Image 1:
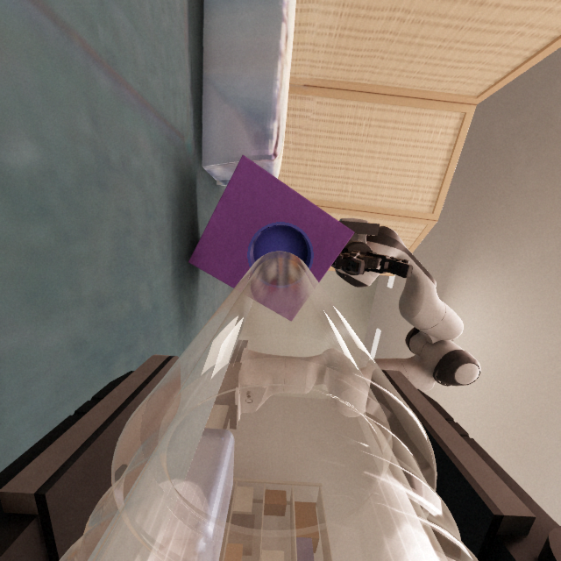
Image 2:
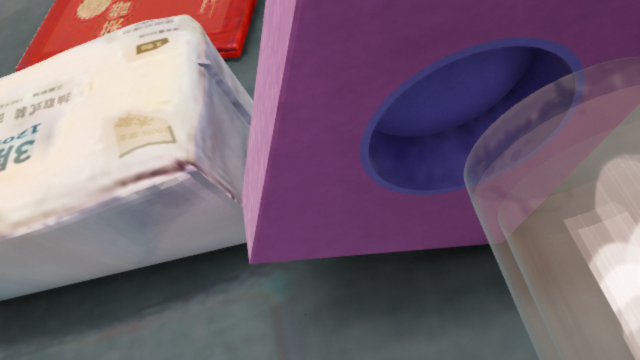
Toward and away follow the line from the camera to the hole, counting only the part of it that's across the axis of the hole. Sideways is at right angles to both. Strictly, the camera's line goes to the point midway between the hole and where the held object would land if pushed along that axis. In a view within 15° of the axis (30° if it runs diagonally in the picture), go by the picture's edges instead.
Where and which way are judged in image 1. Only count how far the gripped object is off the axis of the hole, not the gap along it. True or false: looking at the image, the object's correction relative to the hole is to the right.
True
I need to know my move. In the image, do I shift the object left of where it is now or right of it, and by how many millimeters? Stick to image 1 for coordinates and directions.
Right of it, 1.1 mm
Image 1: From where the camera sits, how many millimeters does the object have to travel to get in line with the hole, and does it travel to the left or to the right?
1.1 mm, to the right
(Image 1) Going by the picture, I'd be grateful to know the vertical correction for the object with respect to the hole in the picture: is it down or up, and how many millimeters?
Up, 25.1 mm
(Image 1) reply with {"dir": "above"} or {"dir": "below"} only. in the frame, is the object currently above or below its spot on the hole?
{"dir": "below"}
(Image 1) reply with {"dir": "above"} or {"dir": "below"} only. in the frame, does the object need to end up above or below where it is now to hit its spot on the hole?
{"dir": "above"}
